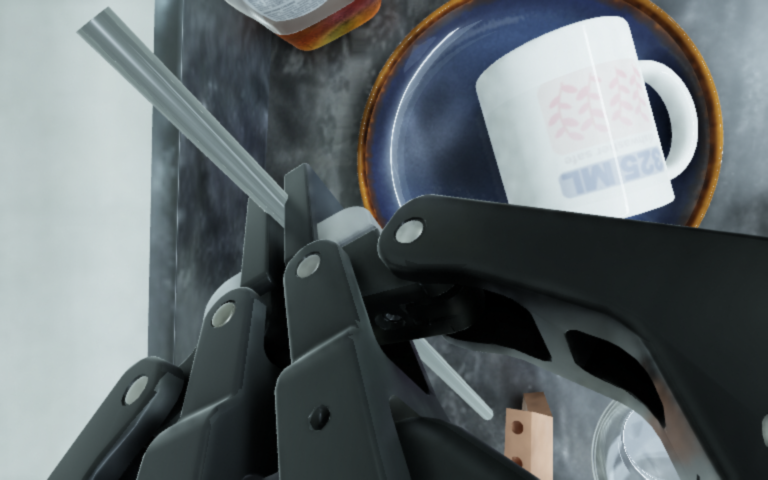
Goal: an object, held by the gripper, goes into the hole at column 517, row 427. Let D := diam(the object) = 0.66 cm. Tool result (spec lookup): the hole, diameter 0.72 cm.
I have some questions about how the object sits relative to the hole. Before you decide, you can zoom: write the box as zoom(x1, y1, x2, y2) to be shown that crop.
zoom(450, 370, 550, 470)
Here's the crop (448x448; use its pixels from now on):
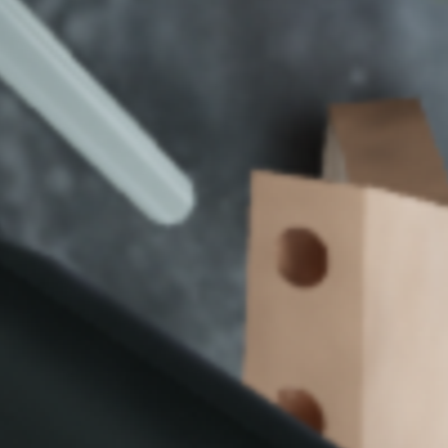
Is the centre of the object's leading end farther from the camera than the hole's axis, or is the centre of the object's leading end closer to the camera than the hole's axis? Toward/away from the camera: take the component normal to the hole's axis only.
Farther
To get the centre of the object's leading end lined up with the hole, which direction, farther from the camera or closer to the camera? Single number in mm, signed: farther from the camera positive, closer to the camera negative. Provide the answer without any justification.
-6
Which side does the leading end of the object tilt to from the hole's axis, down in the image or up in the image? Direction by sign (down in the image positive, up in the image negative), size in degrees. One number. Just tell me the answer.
12
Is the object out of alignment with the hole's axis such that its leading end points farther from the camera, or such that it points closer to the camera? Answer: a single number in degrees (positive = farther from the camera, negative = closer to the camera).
8
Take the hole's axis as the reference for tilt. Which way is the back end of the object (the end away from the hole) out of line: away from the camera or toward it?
Toward it
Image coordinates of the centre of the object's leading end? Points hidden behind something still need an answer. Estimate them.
x=166, y=195
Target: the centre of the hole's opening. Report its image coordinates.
x=300, y=257
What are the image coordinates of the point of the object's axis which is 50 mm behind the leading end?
x=29, y=58
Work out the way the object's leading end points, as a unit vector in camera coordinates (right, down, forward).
[0.46, 0.58, 0.68]
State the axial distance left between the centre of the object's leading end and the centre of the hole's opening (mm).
27 mm
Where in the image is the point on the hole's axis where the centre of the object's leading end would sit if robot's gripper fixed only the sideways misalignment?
x=211, y=241
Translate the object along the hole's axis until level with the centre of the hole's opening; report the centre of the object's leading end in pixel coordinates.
x=258, y=215
